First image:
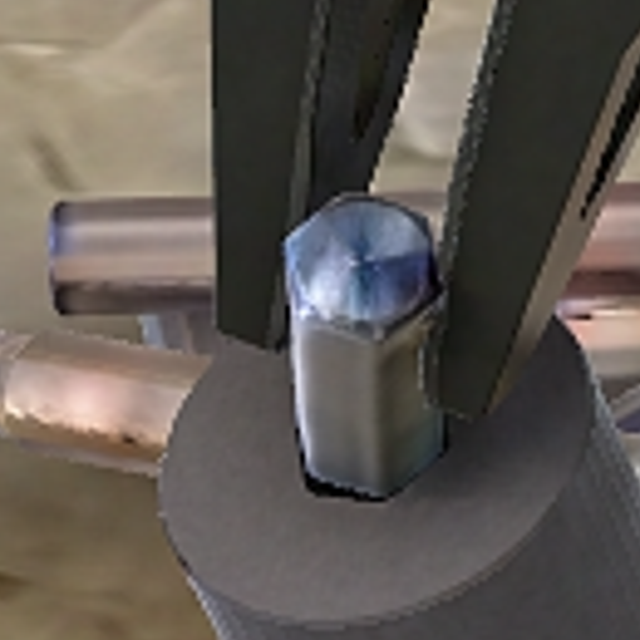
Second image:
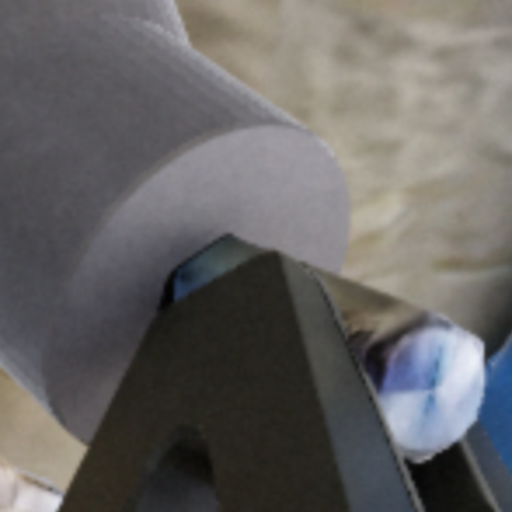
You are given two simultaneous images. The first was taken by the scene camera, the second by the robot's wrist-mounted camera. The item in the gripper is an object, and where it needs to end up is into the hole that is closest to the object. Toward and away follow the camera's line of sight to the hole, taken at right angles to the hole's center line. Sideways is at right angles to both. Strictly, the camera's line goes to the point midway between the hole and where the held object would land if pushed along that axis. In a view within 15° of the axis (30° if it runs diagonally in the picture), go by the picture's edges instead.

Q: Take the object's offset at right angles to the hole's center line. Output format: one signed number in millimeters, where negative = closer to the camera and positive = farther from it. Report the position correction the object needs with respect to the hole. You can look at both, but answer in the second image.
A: 0.7

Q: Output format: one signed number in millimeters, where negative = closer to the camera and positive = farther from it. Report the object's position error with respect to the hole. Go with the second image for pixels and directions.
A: -0.7

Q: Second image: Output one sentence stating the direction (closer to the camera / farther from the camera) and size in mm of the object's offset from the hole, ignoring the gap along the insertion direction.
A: The object is 0.7 mm closer to the camera.

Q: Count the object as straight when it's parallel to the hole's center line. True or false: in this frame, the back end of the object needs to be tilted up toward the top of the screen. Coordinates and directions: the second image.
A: False

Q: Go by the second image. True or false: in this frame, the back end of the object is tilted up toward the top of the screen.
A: True

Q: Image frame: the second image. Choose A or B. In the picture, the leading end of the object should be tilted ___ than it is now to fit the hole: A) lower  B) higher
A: B

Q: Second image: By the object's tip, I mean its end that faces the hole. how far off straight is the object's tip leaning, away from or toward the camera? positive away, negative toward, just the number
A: +22.3°

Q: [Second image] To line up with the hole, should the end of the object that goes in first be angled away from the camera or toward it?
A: toward
